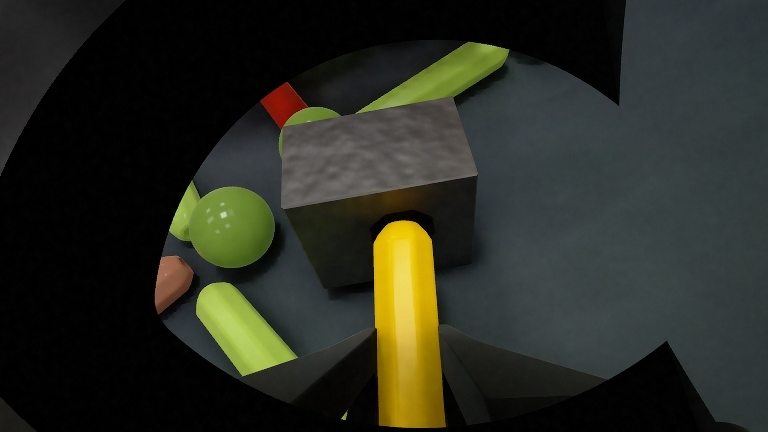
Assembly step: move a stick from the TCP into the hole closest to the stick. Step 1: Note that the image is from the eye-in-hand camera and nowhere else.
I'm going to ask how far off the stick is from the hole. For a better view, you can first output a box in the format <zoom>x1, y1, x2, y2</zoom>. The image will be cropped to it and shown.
<zoom>220, 22, 630, 432</zoom>
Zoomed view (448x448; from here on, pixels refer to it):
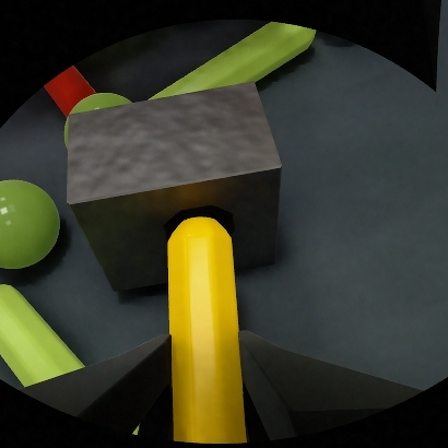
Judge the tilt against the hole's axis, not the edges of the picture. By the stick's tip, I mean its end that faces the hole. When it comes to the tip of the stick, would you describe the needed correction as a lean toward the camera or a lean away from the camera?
Away
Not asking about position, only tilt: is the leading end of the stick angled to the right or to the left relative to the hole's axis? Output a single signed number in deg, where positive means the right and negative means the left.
7
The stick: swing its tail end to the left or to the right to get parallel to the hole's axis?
Right
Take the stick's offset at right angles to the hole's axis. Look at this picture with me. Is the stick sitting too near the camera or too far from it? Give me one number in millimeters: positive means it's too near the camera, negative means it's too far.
+8.6 mm
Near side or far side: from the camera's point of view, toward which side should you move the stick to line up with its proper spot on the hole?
Far side
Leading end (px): [199, 224]
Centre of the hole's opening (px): [199, 228]
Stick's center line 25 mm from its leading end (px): [203, 310]
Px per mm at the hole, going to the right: 3.3
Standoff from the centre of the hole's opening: 4.2 mm
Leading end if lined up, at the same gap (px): [201, 240]
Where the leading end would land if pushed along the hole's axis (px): [197, 212]
